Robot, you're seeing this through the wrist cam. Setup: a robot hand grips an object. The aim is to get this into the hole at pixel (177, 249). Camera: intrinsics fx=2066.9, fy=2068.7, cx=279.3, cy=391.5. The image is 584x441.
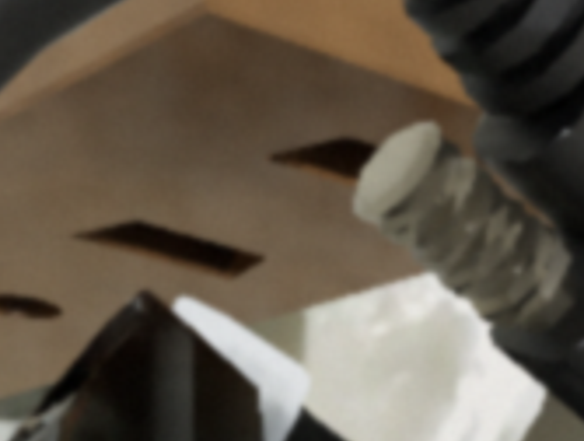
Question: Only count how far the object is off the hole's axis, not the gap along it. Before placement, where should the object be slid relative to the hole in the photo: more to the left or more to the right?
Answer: It should be slid more to the left.
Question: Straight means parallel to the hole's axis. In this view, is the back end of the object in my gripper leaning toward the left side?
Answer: Yes
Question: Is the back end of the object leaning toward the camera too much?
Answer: Yes
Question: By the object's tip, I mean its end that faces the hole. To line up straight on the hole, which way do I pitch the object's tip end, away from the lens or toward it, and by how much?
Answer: Toward the lens, 2°
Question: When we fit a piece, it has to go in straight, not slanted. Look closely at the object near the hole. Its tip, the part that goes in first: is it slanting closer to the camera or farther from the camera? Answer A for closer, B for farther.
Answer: B
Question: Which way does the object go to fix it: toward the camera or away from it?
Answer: Away from the camera, 11.3 mm.
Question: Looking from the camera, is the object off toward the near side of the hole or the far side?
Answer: Near side
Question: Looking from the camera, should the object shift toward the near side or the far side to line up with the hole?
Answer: Far side
